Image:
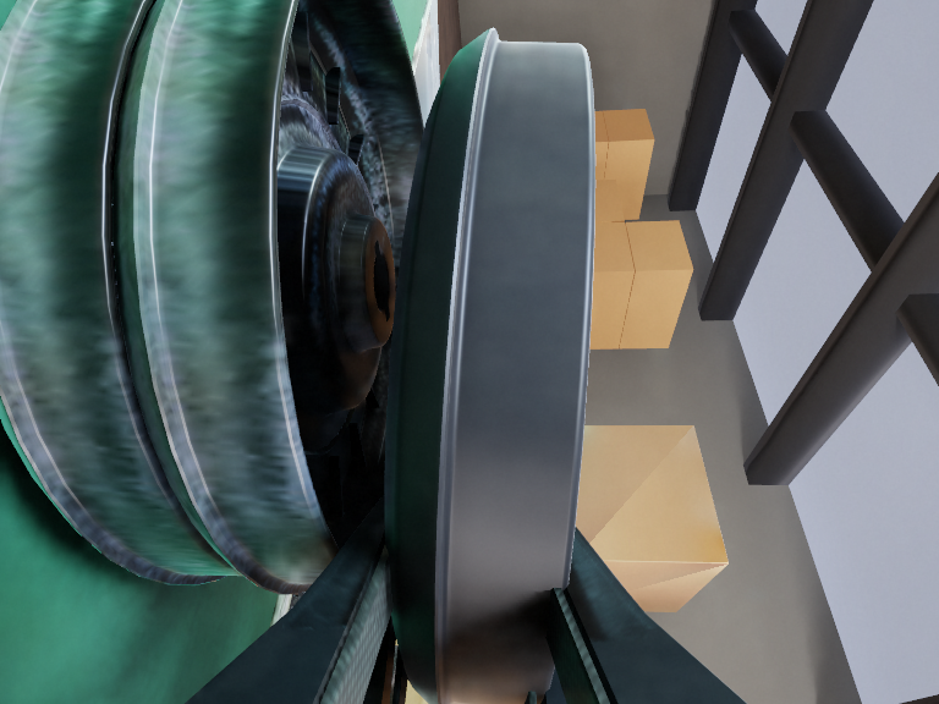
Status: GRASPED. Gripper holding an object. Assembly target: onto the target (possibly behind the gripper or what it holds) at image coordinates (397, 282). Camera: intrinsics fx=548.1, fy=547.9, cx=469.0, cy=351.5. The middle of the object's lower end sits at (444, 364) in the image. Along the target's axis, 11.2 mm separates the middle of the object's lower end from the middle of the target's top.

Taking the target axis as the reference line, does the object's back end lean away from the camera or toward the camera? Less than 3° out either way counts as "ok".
ok
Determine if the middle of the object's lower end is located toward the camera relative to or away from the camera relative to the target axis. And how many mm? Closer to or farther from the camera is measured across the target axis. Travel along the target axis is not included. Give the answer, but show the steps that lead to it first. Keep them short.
Leading end at (444, 364), target at (397, 282)
Gap along the axis ≈ 11.2 mm
Pushed straight on, it lands at (398, 365)
Its miss has a component of 1.4 px toward the camera
Scale that way ≈ 0.91 px/mm
Offset = 1.4 / 0.91 = 1.5 mm
=> toward, 1.5 mm
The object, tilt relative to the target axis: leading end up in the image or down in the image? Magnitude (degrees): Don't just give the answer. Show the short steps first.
Leading end at (444, 364)
20 mm back along its center line: (527, 370)
If it were straight, that would be at (527, 363)
The difference has a component of 6.9 px down in the image
At about 4.19 px/mm, that's 6.9 / 4.19 = 1.6 mm
Its back end leans asin(1.6 / 20) = 5° that way, so its leading end points up in the image
=> up, 5°
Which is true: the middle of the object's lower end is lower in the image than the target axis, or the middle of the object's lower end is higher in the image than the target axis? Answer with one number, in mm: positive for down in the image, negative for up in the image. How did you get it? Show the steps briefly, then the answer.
Leading end at (444, 364), target at (397, 282)
Gap along the axis ≈ 11.2 mm
Pushed straight on, it lands at (398, 365)
Its miss has a component of 83.3 px down in the image
Scale that way ≈ 4.12 px/mm
Offset = 83.3 / 4.12 = 20.2 mm
=> 20.2
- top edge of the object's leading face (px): (460, 95)
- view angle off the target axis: 77°
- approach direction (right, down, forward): [-1.00, 0.01, 0.09]
